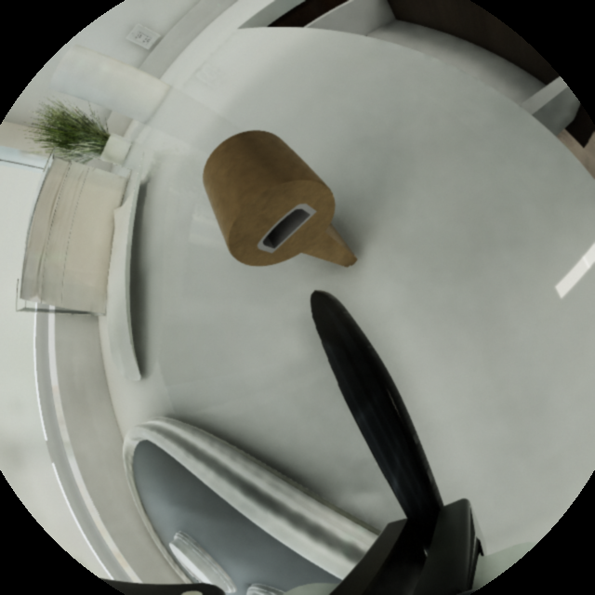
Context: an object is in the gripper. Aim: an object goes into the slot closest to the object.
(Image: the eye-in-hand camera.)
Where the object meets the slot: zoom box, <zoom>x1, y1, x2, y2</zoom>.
<zoom>170, 190, 470, 490</zoom>
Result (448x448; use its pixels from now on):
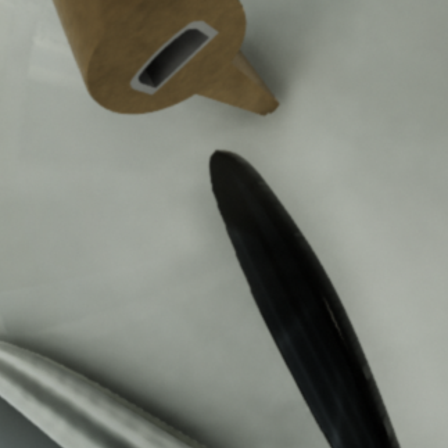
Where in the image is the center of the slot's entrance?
(171,58)
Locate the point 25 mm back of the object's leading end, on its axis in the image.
(285,281)
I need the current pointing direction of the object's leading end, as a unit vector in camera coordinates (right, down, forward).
[-0.42, -0.82, 0.38]
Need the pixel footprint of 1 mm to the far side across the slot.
3.9
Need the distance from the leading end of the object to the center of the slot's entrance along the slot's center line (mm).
11.8
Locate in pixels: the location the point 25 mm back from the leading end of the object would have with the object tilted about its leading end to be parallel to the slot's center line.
(288,279)
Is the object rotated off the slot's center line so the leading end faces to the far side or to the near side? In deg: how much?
2° to the far side
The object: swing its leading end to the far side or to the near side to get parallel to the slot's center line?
Near side
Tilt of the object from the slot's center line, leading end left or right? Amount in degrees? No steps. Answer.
1° right
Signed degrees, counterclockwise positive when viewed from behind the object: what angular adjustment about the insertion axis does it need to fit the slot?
-10
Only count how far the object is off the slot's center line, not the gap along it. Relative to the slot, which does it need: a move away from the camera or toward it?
toward
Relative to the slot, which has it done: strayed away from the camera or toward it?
away
